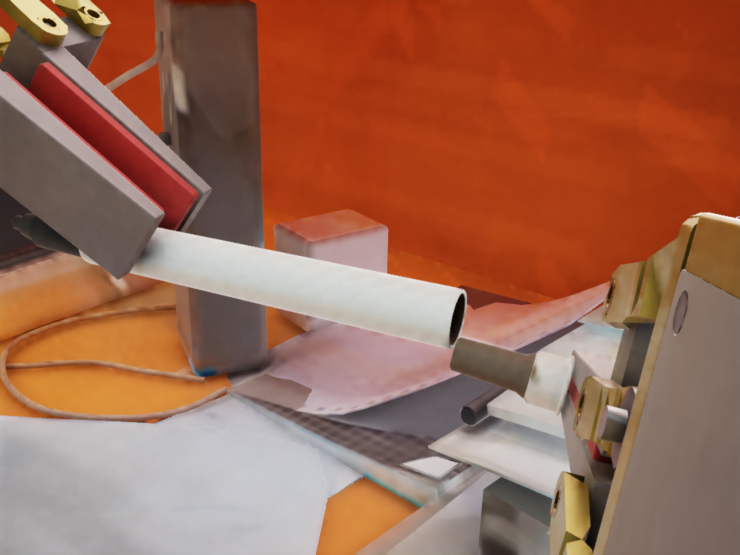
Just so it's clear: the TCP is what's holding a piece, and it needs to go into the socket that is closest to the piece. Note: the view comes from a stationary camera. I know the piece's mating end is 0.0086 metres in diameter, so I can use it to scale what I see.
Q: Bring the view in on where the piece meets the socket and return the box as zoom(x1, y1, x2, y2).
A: zoom(420, 250, 600, 430)
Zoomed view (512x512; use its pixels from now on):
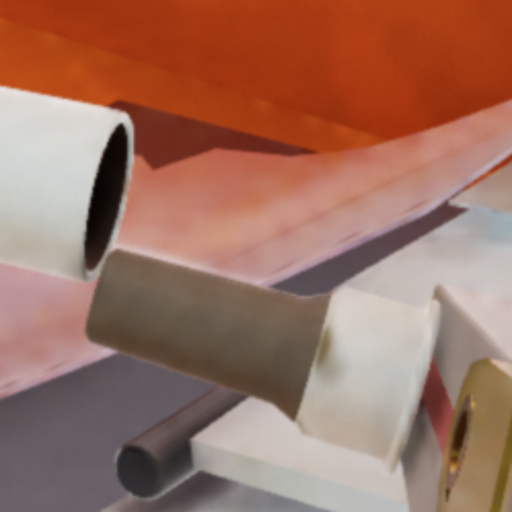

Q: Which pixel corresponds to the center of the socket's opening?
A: (107, 197)

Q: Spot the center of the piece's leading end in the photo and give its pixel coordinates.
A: (96, 293)

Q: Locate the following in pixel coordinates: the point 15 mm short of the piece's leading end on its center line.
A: (269, 345)

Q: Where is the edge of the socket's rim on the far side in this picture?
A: (123, 202)

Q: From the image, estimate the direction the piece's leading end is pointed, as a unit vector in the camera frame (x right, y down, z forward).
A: [-0.95, -0.28, 0.17]

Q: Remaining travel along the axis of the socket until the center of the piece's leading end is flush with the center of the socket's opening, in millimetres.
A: 1.3 mm

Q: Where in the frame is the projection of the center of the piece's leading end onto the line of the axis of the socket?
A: (122, 200)

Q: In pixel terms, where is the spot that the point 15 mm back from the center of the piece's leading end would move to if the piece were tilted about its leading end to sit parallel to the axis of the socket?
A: (270, 332)

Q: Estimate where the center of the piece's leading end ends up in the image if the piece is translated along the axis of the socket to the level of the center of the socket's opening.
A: (81, 289)

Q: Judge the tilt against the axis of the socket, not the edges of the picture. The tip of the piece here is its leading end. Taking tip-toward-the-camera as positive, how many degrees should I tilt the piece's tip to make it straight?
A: -9.4 degrees

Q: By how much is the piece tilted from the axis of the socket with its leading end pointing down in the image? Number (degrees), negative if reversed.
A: -4.2

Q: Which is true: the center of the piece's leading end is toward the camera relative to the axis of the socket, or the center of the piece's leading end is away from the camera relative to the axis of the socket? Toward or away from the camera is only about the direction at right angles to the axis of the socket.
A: Toward

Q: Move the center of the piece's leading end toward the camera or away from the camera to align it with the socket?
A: Away

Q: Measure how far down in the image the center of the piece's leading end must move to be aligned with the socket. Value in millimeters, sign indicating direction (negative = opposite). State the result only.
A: -8.1
